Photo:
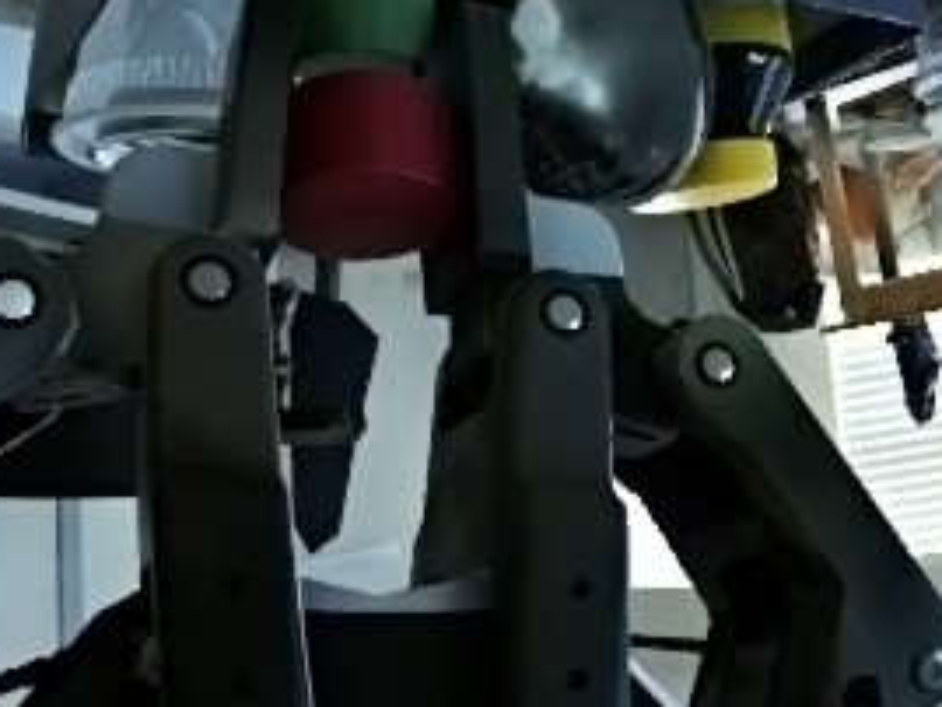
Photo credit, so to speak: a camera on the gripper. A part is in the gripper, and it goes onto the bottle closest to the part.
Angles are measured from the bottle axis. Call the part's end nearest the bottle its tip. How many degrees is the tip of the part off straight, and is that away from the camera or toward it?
20°, away from the camera
